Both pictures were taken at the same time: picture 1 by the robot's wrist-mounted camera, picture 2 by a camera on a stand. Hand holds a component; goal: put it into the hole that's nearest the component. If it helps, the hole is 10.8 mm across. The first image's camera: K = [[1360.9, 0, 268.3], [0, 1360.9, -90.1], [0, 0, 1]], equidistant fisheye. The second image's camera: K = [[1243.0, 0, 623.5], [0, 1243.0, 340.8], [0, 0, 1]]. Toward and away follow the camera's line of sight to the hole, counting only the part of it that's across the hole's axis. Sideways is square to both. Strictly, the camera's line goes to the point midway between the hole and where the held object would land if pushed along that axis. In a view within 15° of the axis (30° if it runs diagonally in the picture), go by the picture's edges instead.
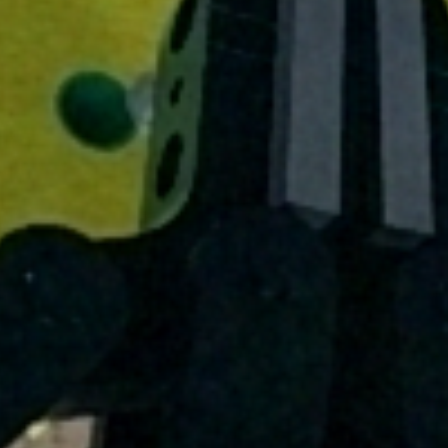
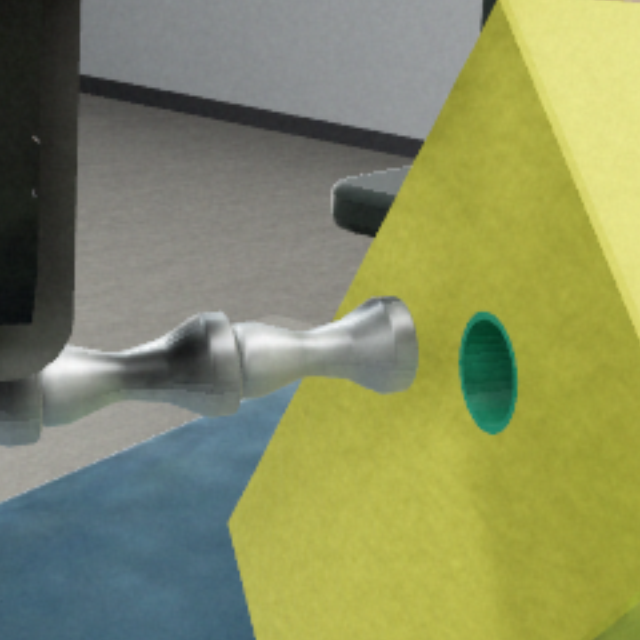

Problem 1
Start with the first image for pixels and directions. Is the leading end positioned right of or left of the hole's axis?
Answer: Right
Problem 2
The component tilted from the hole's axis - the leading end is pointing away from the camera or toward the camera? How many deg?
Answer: Toward, 2 degrees
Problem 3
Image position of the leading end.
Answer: (159, 109)
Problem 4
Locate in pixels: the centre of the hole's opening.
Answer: (98, 110)
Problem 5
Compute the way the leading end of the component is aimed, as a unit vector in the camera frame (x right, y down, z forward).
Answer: [-0.44, 0.59, 0.68]
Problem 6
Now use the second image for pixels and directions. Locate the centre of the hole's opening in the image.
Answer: (487, 372)
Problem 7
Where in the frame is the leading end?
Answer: (400, 343)
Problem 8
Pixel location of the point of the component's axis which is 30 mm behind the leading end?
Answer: (84, 377)
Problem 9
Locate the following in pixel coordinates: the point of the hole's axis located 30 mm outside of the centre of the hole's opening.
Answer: (182, 403)
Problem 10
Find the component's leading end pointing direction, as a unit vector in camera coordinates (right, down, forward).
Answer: [0.83, -0.10, 0.55]
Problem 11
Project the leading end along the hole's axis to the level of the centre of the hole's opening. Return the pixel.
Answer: (460, 338)
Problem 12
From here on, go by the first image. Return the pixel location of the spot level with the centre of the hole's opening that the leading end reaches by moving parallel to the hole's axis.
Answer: (141, 131)
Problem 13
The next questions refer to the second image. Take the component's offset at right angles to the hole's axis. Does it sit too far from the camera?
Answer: Yes.
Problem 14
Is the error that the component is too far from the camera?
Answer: Yes
